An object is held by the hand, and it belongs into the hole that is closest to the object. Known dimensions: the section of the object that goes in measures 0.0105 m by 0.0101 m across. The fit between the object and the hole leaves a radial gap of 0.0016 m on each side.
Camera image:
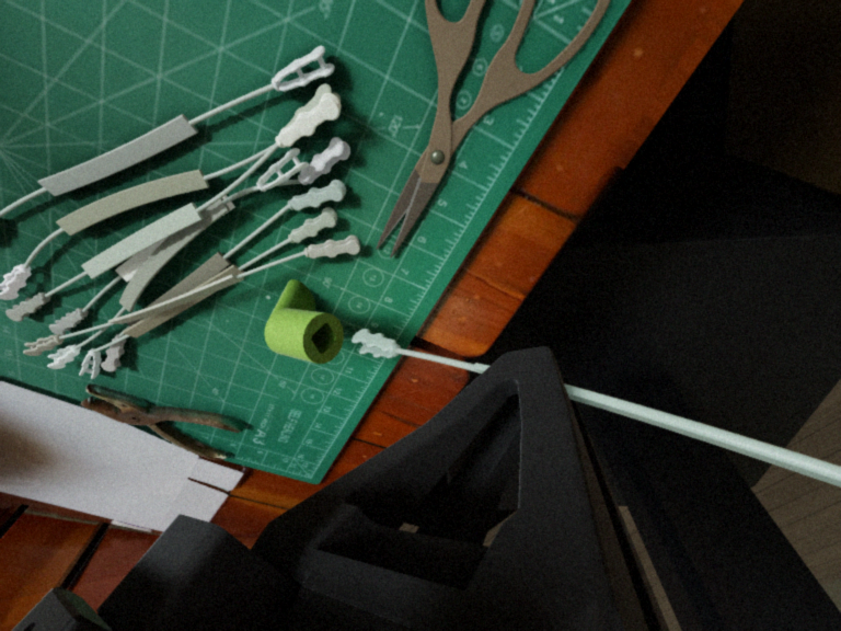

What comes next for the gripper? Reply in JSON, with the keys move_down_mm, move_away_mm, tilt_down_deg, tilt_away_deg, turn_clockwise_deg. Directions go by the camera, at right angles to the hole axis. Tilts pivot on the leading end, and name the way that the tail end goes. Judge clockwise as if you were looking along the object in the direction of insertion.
{"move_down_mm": 2.5, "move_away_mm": -0.3, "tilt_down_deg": -5, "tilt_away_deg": 11, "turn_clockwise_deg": 1}

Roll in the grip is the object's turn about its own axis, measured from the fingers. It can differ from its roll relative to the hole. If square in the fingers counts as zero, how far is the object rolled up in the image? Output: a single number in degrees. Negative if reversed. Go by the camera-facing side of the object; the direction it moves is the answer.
2

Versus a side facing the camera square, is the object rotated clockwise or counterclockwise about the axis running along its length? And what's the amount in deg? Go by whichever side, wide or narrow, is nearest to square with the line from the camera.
34° clockwise

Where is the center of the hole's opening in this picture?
(324, 338)

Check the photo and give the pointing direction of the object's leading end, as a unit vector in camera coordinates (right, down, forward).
[-0.65, -0.13, 0.75]

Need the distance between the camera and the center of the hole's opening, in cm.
22.4 cm

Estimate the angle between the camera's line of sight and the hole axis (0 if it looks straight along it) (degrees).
39

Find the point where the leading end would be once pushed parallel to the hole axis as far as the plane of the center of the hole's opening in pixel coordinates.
(325, 334)

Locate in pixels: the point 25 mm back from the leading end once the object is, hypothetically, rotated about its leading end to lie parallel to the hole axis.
(396, 346)
